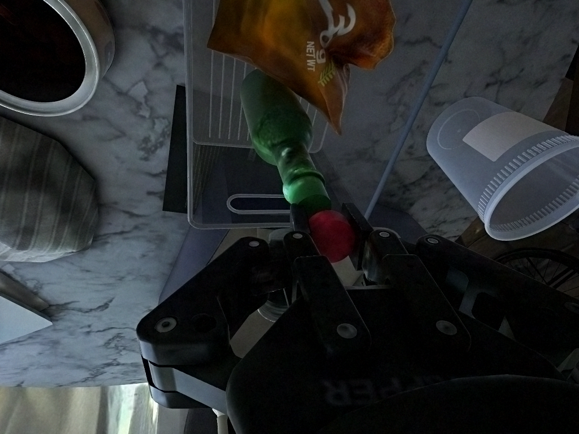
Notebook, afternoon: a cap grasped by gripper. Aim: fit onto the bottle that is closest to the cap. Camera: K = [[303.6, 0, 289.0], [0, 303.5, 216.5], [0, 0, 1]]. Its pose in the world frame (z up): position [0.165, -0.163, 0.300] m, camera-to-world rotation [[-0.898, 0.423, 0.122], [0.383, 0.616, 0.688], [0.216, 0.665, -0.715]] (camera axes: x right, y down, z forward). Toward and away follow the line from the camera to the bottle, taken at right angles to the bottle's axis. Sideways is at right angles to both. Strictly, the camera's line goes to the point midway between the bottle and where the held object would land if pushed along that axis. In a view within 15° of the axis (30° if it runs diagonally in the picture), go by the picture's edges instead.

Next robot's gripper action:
Swing the cap's tail end 19 degrees farther from the camera, pivoting on its leading end. Shift the cap 1.9 mm left and 3.1 mm closer to the camera. Then slide it straight on.
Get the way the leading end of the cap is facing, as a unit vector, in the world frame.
[0.02, 0.32, -0.95]
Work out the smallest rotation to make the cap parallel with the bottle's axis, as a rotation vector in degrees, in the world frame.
[-19, 1, 0]
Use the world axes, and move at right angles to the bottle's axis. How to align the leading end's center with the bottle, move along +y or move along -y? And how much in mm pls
-y, 3.1 mm
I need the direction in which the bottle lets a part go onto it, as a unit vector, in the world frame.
[0.00, 0.00, -1.00]
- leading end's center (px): (326, 230)
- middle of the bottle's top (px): (313, 209)
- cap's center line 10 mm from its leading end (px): (330, 240)
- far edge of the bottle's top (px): (318, 221)
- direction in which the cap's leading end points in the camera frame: [-0.10, -0.42, 0.90]
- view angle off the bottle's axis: 45 degrees
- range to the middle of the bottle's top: 16.9 cm
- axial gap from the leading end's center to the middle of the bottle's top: 15.3 mm
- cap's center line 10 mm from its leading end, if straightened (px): (332, 244)
